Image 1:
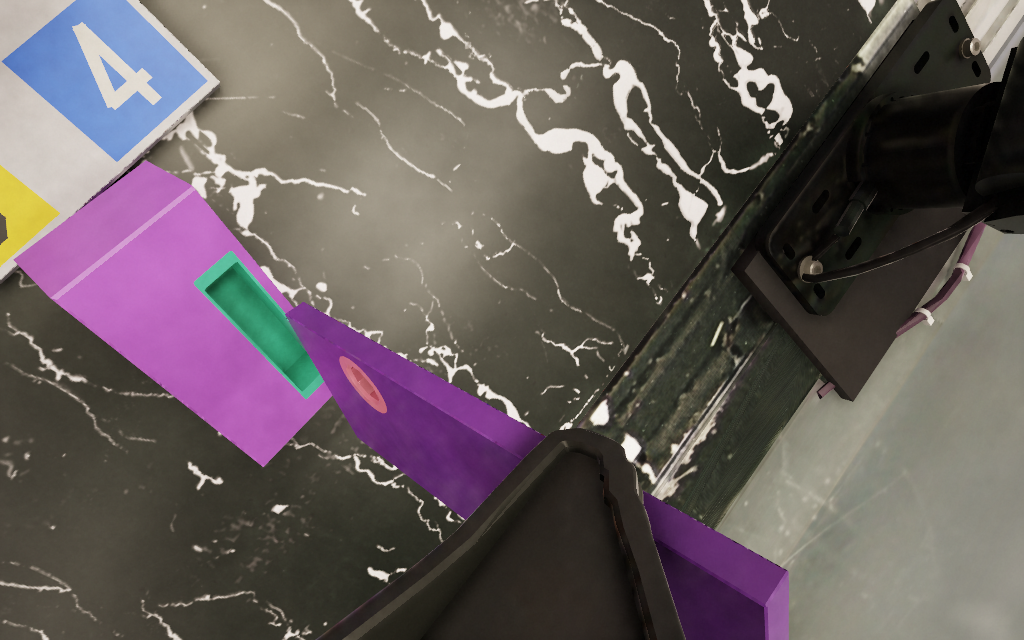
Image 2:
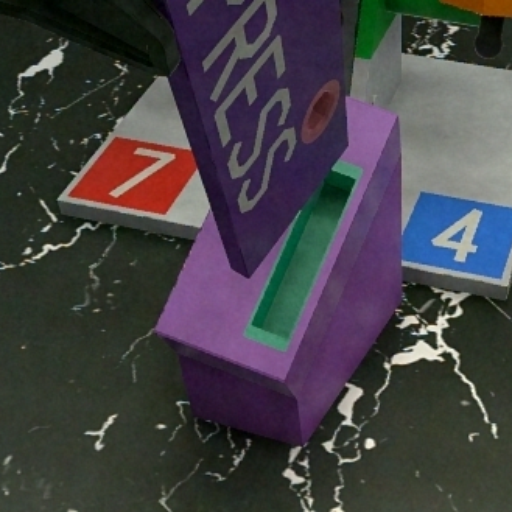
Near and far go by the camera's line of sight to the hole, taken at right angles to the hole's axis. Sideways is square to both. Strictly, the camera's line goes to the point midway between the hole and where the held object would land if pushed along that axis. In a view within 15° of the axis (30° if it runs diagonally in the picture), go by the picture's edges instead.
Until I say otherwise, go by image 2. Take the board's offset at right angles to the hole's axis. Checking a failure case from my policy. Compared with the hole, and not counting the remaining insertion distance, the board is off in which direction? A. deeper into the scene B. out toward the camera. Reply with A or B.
A
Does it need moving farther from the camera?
No.
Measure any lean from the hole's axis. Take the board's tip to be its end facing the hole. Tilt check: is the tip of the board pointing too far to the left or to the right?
left
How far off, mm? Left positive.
-1.2 mm
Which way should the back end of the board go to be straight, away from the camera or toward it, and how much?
Toward the camera, 7 degrees.
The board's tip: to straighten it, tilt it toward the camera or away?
Away, by 7°.
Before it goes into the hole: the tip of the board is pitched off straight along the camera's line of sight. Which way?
Toward the lens
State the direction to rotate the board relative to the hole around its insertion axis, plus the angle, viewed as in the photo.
counterclockwise, 10°
